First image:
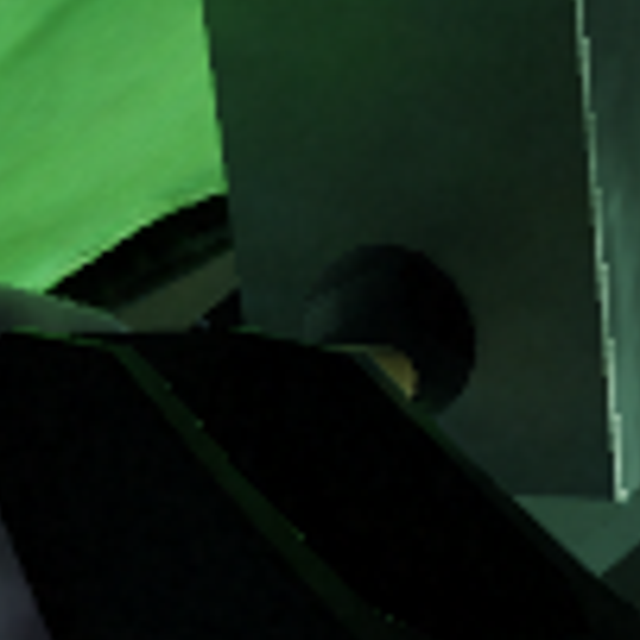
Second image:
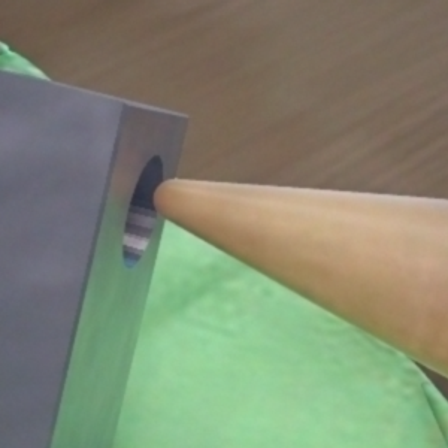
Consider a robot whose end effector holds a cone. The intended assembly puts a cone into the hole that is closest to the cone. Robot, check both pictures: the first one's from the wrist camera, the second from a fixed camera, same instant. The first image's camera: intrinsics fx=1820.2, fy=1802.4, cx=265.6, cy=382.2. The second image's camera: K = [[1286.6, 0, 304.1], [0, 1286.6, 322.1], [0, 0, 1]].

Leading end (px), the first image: (395, 372)
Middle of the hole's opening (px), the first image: (386, 335)
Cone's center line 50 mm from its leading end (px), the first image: (85, 525)
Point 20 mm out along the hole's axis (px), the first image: (289, 393)
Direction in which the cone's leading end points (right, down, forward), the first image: [0.51, -0.23, 0.83]
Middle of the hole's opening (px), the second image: (143, 212)
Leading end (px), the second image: (154, 193)
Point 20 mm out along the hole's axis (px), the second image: (266, 244)
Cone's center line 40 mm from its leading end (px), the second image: (402, 270)
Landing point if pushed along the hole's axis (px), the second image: (146, 191)
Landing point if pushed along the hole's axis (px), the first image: (401, 369)

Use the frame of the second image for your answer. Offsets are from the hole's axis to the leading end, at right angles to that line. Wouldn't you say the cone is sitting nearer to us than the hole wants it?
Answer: Yes

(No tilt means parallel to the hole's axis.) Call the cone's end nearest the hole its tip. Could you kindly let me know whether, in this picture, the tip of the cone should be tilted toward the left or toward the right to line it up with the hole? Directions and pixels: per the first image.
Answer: The tip should be tilted toward the left.

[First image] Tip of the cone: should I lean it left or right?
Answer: Left.
